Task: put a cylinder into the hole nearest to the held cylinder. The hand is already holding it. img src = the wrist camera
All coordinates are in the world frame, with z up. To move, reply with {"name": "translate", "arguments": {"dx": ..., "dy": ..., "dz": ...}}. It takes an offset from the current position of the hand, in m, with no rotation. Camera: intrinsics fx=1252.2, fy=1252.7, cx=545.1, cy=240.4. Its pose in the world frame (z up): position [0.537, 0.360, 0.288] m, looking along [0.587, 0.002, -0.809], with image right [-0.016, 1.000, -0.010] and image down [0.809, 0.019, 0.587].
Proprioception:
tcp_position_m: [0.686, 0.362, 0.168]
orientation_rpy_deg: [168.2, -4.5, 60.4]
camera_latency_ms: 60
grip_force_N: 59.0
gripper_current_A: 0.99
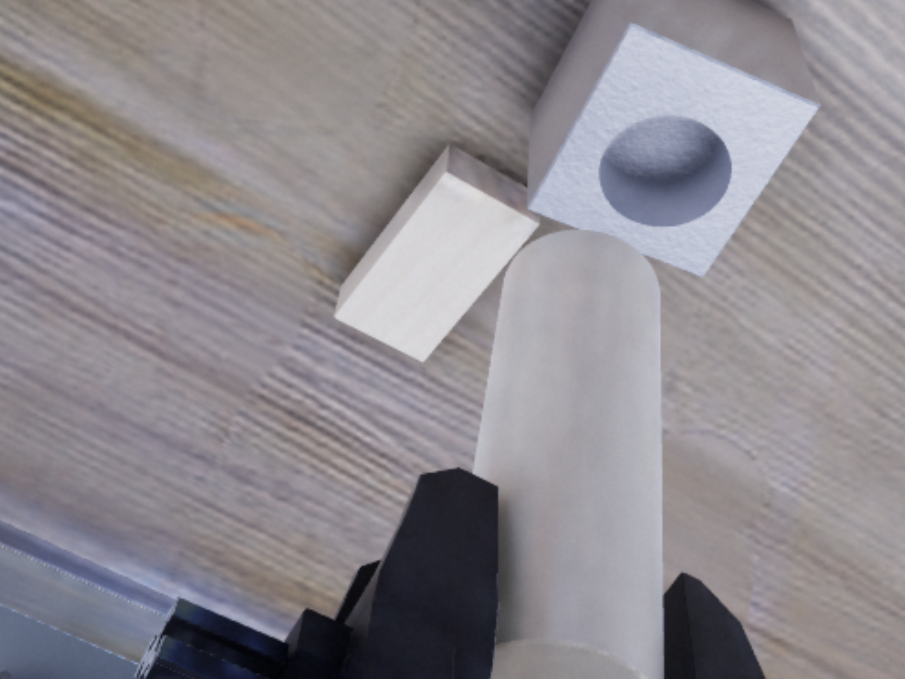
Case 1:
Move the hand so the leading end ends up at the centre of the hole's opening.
{"name": "translate", "arguments": {"dx": 0.009, "dy": 0.021, "dz": -0.058}}
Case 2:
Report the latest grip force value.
59.0 N
